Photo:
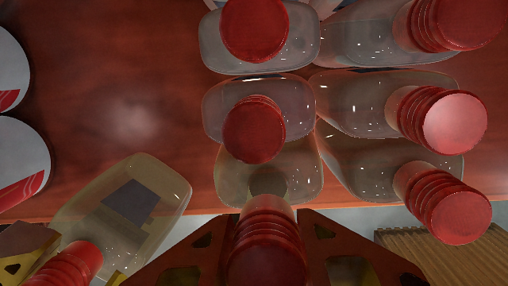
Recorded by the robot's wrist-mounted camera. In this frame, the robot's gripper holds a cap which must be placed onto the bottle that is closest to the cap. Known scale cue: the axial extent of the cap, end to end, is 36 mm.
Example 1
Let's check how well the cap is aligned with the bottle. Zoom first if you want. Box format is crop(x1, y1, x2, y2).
crop(190, 136, 340, 286)
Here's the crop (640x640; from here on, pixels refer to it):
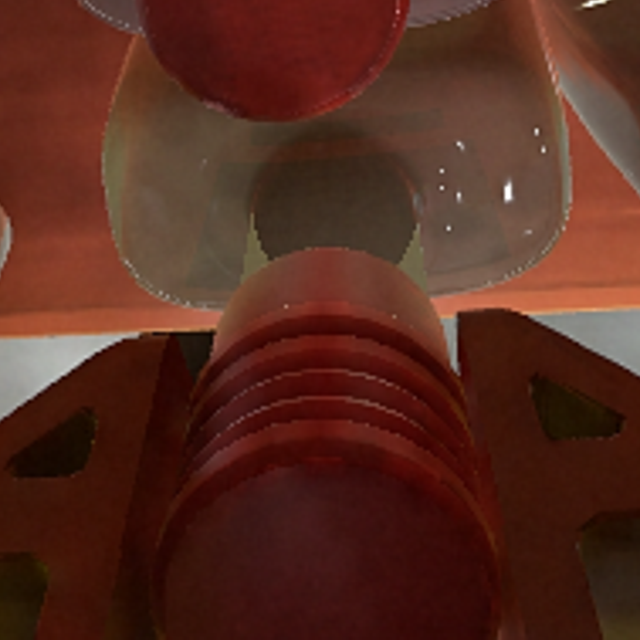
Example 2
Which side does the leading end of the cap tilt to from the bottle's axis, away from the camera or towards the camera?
away
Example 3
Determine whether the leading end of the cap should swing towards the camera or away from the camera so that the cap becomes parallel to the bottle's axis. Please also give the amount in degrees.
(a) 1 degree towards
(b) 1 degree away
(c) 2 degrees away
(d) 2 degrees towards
d
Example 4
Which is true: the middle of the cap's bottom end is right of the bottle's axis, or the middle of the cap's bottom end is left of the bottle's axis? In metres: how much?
0.0002 m left
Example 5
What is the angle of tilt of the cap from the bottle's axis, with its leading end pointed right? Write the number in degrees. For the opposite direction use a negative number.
0
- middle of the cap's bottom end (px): [330, 354]
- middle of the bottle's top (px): [332, 337]
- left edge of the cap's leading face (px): [213, 351]
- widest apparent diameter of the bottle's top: 202 px
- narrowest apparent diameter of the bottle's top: 184 px
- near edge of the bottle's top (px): [334, 243]
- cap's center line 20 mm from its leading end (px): [327, 472]
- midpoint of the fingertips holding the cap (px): [320, 353]
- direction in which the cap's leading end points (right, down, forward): [0.05, -0.20, 0.98]
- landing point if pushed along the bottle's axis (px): [330, 336]
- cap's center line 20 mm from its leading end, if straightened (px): [327, 481]
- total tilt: 2 degrees
